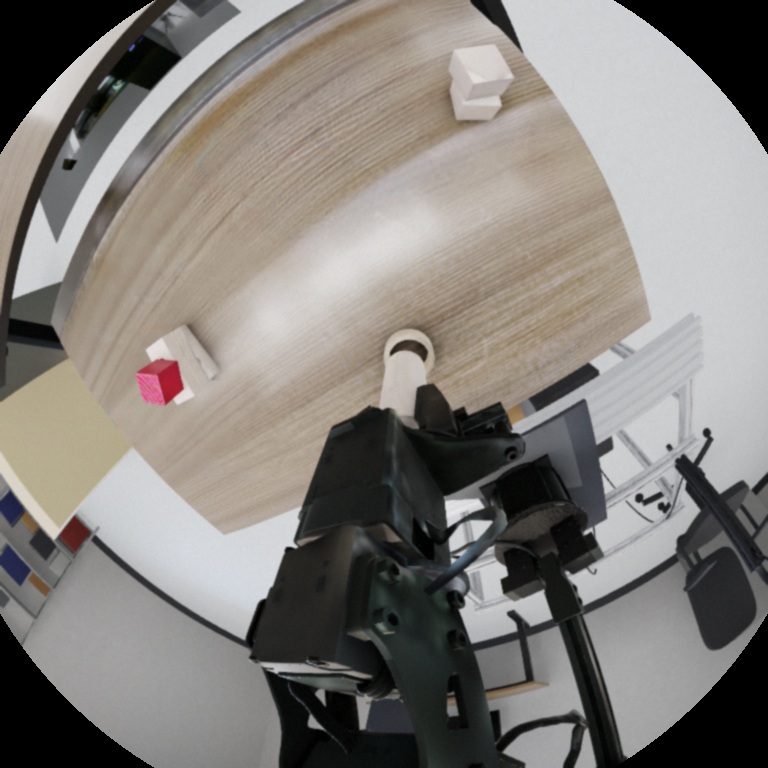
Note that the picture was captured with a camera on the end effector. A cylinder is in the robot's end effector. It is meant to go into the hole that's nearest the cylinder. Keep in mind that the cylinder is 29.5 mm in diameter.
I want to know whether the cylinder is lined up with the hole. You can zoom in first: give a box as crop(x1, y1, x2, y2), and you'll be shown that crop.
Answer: crop(330, 290, 470, 430)
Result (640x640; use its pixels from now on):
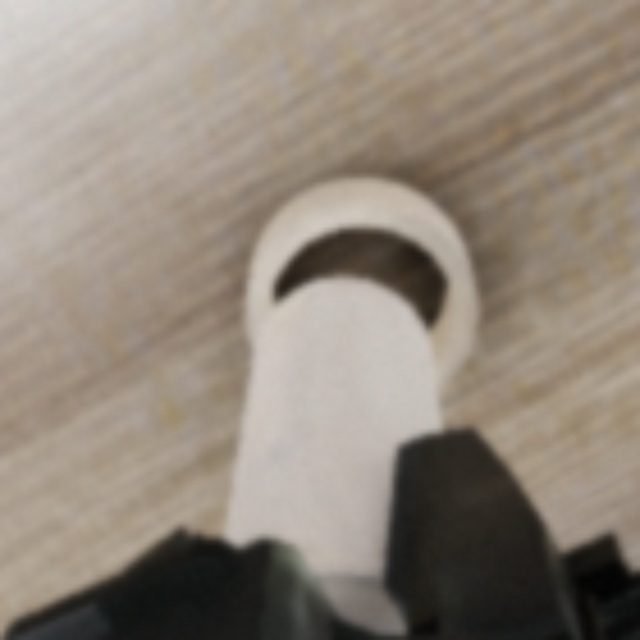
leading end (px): (343, 360)
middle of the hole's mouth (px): (362, 315)
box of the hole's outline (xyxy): [269, 227, 453, 398]
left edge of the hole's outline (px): (269, 319)
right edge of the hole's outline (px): (455, 311)
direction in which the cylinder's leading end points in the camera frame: [0.07, -0.43, 0.90]
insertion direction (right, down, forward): [0.05, -0.44, 0.90]
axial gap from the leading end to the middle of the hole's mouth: 14.6 mm
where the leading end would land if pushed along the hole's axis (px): (342, 327)
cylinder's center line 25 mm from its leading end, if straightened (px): (344, 426)
